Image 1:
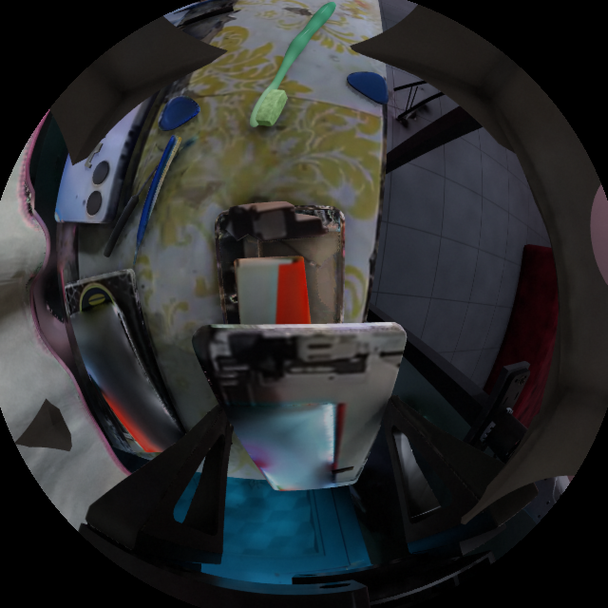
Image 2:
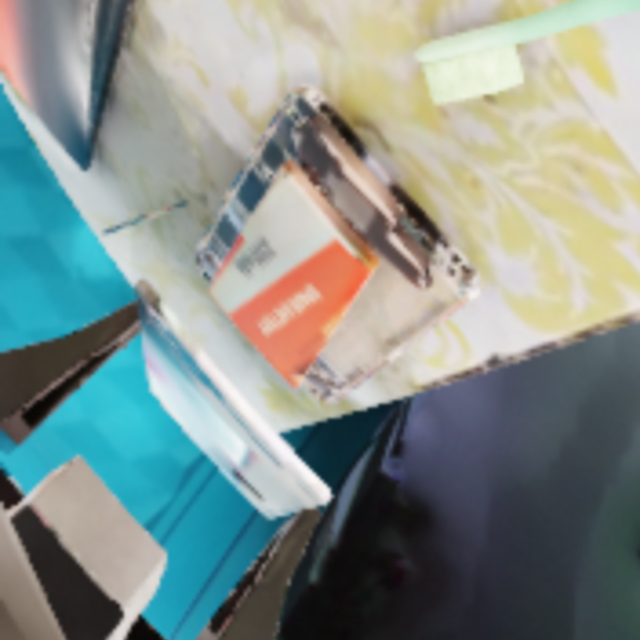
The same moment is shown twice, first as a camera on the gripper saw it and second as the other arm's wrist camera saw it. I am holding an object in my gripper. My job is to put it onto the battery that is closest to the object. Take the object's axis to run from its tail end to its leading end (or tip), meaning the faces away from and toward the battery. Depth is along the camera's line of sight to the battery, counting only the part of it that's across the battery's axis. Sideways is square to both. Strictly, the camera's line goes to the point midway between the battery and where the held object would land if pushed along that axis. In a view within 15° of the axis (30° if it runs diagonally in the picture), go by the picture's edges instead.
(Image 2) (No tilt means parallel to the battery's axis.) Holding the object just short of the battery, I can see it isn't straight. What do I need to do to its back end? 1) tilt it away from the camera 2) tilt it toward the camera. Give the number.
2

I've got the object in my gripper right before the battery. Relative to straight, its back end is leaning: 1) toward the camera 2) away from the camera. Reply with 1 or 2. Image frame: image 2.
2

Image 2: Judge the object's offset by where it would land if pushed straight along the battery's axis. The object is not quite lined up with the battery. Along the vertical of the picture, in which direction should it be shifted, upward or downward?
Upward

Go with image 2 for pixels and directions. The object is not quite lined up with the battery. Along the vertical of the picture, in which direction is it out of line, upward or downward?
Downward

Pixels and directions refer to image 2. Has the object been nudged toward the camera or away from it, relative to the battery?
Away from it

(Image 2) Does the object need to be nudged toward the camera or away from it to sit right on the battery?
Toward it

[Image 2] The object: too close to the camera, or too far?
Too far
